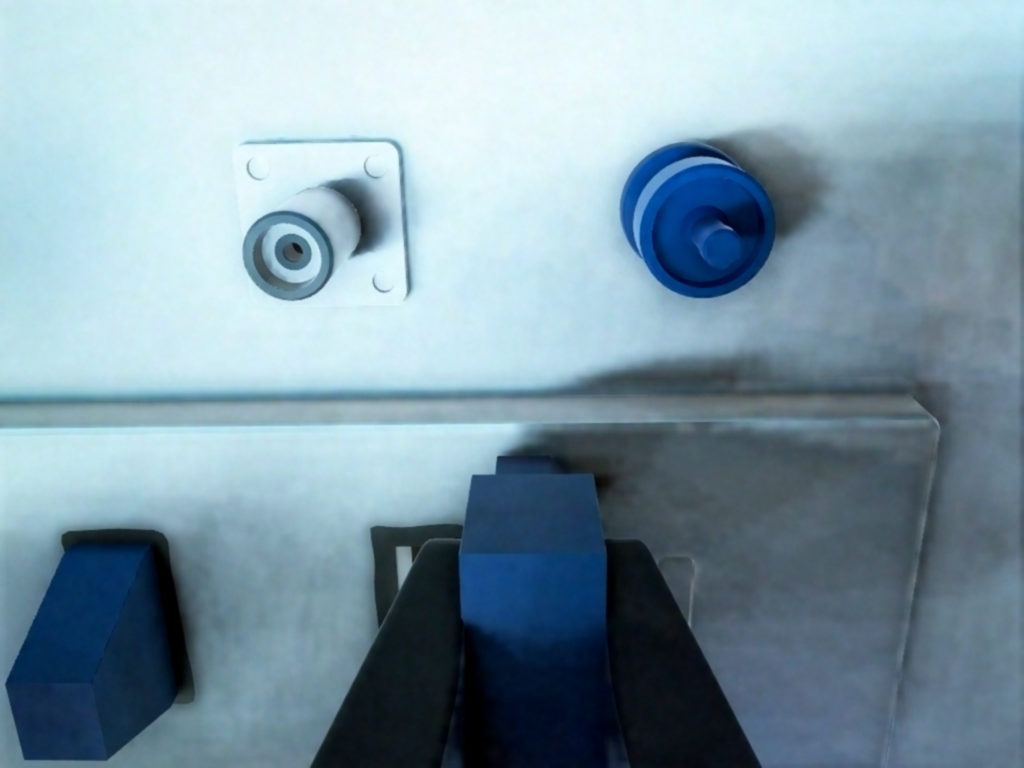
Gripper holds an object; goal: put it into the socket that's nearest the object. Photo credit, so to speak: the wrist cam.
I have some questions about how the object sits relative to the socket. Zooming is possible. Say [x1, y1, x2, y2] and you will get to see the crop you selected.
[260, 188, 840, 768]
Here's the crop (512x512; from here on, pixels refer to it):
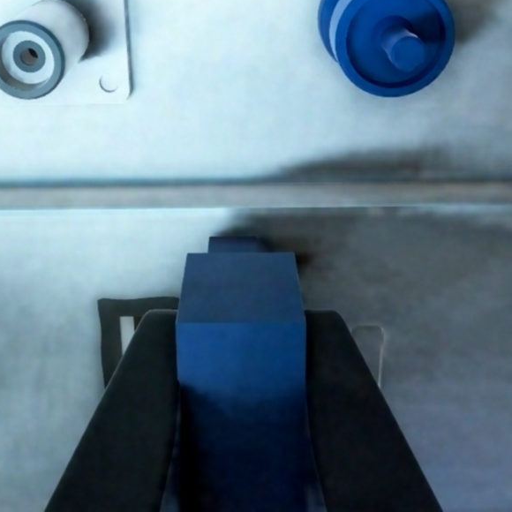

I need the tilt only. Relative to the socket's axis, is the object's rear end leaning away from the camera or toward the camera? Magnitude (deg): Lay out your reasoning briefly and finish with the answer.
If it were straight, the object would be seen about 30° from end-on
It's seen about 26° from end-on
Its rear end leans 30 - 26 = 4° toward the camera, so its leading end points away from the camera
Answer: 4 deg toward

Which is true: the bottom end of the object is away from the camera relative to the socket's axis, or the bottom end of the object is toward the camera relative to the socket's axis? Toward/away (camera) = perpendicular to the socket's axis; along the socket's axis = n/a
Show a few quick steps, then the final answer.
Leading end at (241, 297), socket at (161, 376)
Gap along the axis ≈ 1.4 mm
Pushed straight in, it lands at (241, 292)
Its miss has a component of 90.1 px toward the camera
Scale that way ≈ 6.63 px/mm
Offset = 90.1 / 6.63 = 13.6 mm
Answer: Toward

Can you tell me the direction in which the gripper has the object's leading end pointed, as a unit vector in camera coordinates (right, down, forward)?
[0.02, -0.29, 0.96]
